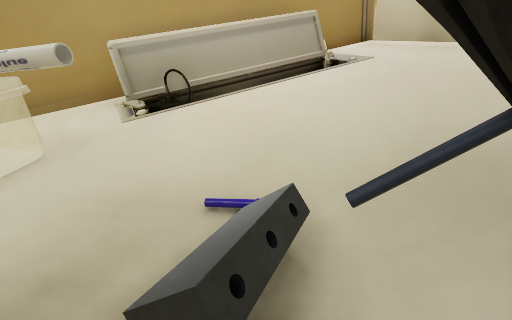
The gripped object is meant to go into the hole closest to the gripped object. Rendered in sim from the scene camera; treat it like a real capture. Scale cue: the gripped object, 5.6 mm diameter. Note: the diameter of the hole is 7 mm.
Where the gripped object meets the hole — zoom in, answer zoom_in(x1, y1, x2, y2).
zoom_in(240, 100, 450, 310)
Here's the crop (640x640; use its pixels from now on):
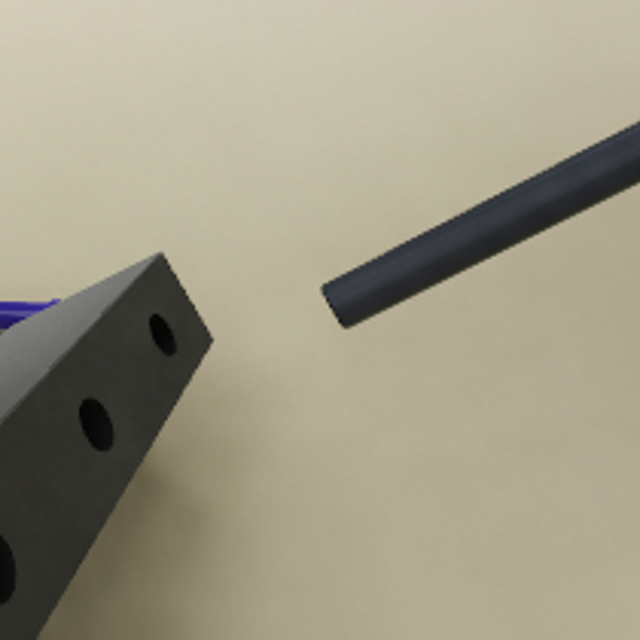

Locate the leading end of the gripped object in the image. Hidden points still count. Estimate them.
(331, 308)

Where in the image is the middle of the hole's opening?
(97, 424)

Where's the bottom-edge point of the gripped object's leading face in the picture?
(344, 331)

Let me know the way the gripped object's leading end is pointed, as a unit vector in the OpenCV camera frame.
[-0.83, 0.50, 0.24]

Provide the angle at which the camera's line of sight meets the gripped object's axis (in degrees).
88°

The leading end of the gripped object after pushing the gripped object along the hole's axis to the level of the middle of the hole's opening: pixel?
(103, 403)

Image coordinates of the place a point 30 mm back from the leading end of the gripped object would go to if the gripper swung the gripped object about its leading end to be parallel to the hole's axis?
(616, 190)

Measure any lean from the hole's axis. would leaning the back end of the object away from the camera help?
no

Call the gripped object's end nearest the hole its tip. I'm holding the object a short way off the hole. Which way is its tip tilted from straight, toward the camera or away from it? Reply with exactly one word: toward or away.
toward

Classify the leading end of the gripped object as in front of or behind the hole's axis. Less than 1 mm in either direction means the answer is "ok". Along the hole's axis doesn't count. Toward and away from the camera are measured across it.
behind

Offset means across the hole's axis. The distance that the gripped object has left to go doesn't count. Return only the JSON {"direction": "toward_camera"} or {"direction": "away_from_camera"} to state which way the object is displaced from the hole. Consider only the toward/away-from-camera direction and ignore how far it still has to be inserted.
{"direction": "away_from_camera"}

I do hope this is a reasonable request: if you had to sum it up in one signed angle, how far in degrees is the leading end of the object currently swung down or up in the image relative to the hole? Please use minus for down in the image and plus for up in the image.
-4°

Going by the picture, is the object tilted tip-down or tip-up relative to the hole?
tip-down
